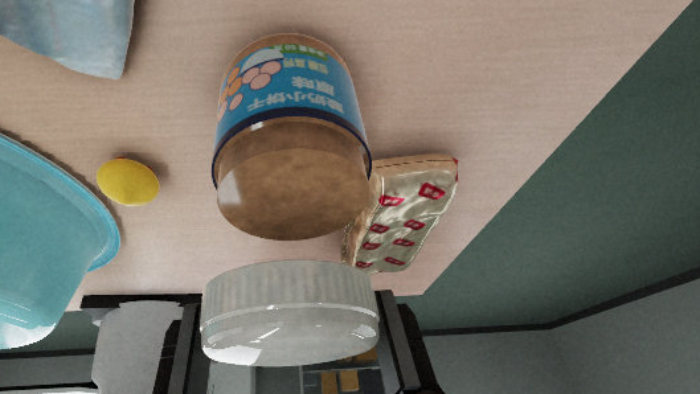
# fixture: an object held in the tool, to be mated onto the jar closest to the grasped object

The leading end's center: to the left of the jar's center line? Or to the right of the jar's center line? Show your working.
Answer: Leading end at (288, 293), jar at (293, 204)
Gap along the axis ≈ 30.5 mm
Pushed straight on, it lands at (285, 231)
Its miss has a component of 9.5 px to the left
Scale that way ≈ 2.25 px/mm
Offset = 9.5 / 2.25 = 4.2 mm
Answer: Left
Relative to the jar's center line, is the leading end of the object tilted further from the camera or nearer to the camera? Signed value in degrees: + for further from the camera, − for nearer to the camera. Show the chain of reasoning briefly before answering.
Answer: If it were straight, the object would be seen about 70° from end-on
It's seen about 71° from end-on
Its rear end leans 71 - 70 = 1° further from the camera, so its leading end points nearer to the camera
Answer: -1
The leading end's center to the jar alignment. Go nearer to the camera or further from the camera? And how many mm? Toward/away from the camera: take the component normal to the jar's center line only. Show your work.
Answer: Leading end at (288, 293), jar at (293, 204)
Gap along the axis ≈ 30.5 mm
Pushed straight on, it lands at (285, 231)
Its miss has a component of 26.9 px further from the camera
Scale that way ≈ 1.23 px/mm
Offset = 26.9 / 1.23 = 21.9 mm
Answer: 21.9 mm nearer
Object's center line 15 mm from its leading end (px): (290, 329)
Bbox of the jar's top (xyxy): [216, 147, 369, 241]
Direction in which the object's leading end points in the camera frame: [-0.06, -0.87, 0.49]
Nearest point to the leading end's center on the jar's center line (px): (297, 272)
